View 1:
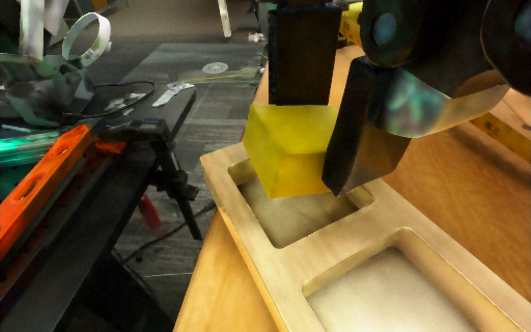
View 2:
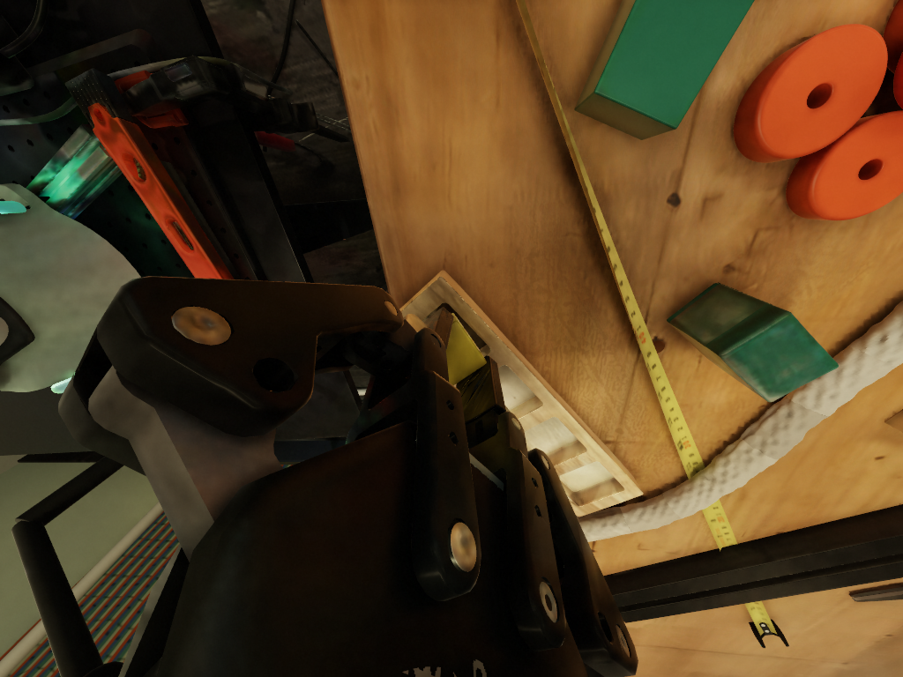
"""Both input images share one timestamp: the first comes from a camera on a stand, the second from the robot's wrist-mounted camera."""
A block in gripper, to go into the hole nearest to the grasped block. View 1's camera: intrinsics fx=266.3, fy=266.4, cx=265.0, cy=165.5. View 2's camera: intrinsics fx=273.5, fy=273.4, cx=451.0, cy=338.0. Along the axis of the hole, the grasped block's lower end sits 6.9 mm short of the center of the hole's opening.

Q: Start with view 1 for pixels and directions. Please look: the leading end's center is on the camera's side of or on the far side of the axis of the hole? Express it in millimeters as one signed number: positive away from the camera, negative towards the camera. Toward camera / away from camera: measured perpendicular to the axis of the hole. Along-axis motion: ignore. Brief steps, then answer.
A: View 1: leading end at (298, 165), hole at (296, 183)
View 2: leading end at (443, 349), hole at (444, 346)
Let g be the gap along the axis, d the offset away from view 1's camera, and s the offset to the right in view 1
s ≈ 0.4 mm
In view 1 it looks 6.0 mm out along the axis: 0.68 g + 0.74 d = 6.0
In view 2 it looks 1.9 mm out along the axis: 0.51 g - 0.8 d - 0.31 s = 1.9
Solving: g = 6.8 mm, d = 1.8 mm
So: 1.8
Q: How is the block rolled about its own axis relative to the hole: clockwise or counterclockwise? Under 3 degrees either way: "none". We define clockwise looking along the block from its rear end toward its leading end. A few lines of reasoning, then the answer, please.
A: Across its leading end, its midline runs from (253, 168) to (337, 162)
Matched to the hole, that would run from (256, 173) to (333, 158)
So it's rolled about 8° clockwise
So: Clockwise
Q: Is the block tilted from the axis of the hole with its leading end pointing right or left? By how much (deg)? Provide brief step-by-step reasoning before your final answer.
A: Leading end at (298, 165)
10 mm back along its center line: (306, 141)
If it were straight, that would be at (299, 142)
The difference has a component of 6.9 px right
At about 3.18 px/mm, that's 6.9 / 3.18 = 2.2 mm
Its rear end leans asin(2.2 / 10) = 13° that way, so its leading end points left
So: Left, 13 degrees
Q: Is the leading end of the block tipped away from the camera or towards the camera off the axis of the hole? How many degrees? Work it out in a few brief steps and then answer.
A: Leading end at (298, 165)
10 mm back along its center line: (306, 141)
If it were straight, that would be at (299, 142)
The difference has a component of 2.6 px away from the camera
At about 1.97 px/mm, that's 2.6 / 1.97 = 1.3 mm
Its rear end leans asin(1.3 / 10) = 7° that way, so its leading end points towards the camera
So: Towards, 7 degrees
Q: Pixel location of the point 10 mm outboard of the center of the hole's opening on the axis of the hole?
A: (297, 162)
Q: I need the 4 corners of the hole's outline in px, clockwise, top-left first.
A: (225, 168), (309, 136), (378, 199), (275, 252)
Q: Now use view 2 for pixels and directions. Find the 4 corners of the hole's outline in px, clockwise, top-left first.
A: (397, 341), (445, 300), (493, 350), (443, 384)
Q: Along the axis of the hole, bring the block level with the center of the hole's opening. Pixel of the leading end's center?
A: (444, 343)
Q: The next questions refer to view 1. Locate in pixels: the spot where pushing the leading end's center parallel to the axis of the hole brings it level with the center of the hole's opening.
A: (297, 179)
